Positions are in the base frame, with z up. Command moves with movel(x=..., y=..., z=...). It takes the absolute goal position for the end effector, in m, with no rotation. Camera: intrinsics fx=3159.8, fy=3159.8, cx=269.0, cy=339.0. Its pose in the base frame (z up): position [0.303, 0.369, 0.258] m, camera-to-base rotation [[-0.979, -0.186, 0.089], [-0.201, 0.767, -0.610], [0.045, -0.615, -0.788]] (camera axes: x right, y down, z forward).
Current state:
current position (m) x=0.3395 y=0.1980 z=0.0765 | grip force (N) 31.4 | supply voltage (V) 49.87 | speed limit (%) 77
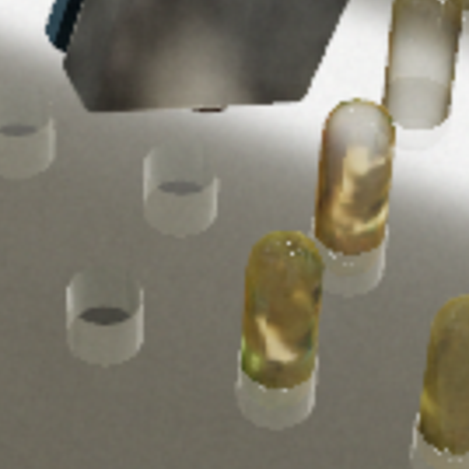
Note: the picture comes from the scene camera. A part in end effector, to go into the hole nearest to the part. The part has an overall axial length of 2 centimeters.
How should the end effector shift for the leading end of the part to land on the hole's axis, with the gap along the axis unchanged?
movel(x=0.3410, y=0.1984, z=0.0765)
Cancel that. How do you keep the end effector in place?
movel(x=0.3395, y=0.1980, z=0.0765)
